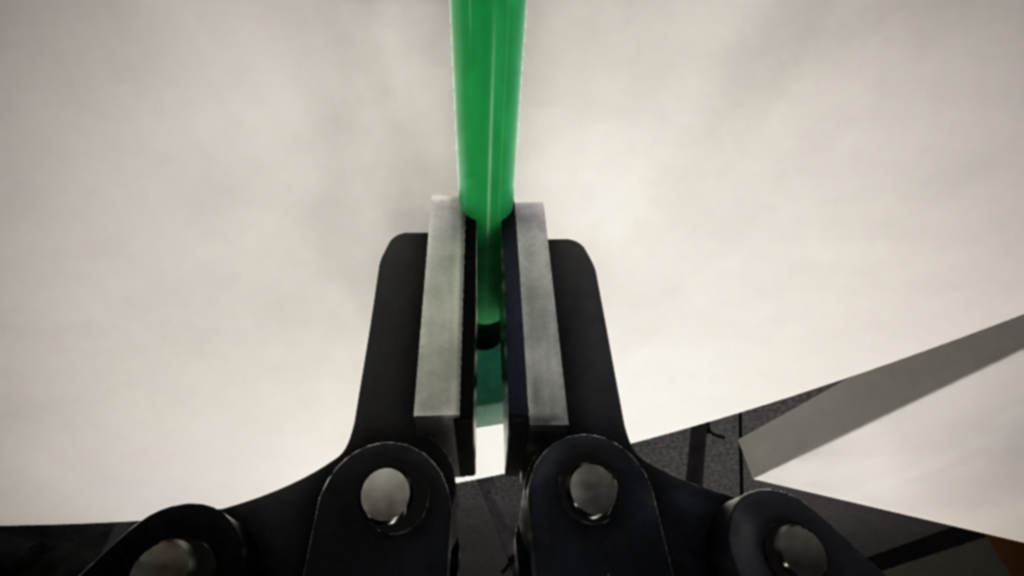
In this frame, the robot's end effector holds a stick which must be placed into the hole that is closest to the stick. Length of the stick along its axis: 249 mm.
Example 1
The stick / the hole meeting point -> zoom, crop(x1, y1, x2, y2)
crop(380, 200, 620, 440)
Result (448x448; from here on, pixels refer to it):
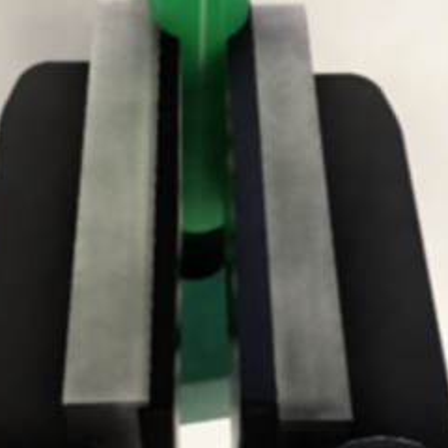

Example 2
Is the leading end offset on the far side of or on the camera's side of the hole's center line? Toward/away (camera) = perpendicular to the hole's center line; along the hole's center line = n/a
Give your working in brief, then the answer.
Leading end at (196, 199), hole at (192, 242)
Gap along the axis ≈ 22.9 mm
Pushed straight in, it lands at (195, 261)
Its miss has a component of 18.9 px towards the camera
Scale that way ≈ 7.69 px/mm
Offset = 18.9 / 7.69 = 2.5 mm
Final answer: camera's side

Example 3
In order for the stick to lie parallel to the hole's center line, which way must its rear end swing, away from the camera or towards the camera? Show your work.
Leading end at (196, 199)
20 mm back along its center line: (201, 62)
If it were straight, that would be at (199, 117)
The difference has a component of 59.3 px away from the camera
At about 10.77 px/mm, that's 59.3 / 10.77 = 5.5 mm
Its rear end leans asin(5.5 / 20) = 16° that way, so its leading end points towards the camera
Final answer: towards
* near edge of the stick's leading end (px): (196, 232)
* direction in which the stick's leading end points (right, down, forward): [-0.06, 0.61, 0.79]
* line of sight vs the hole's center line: 17°
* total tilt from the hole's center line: 16°
